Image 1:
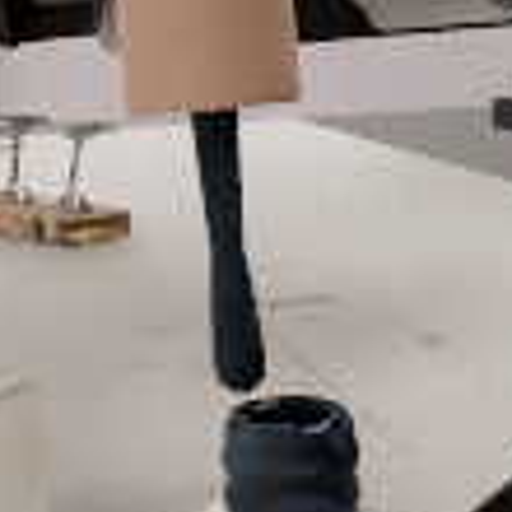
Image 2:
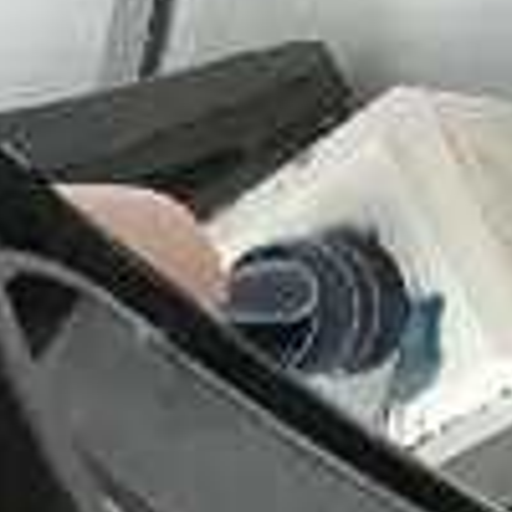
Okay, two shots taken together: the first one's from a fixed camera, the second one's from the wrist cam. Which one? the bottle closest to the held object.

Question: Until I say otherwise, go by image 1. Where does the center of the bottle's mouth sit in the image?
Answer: [287, 412]
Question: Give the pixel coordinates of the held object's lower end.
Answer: [242, 391]
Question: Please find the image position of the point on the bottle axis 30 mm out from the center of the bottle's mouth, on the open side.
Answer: [278, 65]
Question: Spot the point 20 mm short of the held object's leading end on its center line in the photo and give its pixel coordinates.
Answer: [218, 164]
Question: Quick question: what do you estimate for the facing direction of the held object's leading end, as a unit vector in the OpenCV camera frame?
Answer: [0.08, 0.99, 0.08]
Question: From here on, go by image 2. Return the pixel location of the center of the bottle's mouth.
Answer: [266, 311]
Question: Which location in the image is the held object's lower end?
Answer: [298, 289]
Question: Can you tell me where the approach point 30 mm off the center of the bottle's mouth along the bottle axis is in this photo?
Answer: [13, 339]
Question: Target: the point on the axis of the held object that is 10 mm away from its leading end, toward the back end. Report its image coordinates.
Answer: [239, 295]
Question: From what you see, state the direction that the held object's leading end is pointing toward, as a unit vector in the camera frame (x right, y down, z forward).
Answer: [0.46, -0.01, 0.89]
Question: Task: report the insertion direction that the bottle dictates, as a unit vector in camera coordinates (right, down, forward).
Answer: [0.56, -0.02, 0.83]
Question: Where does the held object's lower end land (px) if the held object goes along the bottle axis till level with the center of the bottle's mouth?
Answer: [307, 289]
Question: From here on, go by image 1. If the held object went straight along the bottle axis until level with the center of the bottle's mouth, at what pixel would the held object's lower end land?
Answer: [242, 406]
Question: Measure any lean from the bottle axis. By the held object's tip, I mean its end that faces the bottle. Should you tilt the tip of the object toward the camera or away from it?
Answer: away
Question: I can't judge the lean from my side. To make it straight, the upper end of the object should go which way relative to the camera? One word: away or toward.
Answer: toward
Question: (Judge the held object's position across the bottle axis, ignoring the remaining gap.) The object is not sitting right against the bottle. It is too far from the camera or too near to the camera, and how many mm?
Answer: Too far from the camera, by 2.3 mm.
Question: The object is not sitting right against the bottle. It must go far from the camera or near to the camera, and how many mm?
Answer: Near to the camera, by 2.3 mm.
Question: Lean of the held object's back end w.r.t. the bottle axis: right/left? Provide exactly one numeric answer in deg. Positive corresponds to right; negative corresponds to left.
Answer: -4
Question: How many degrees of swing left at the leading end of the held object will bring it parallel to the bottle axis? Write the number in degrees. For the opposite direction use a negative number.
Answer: +4
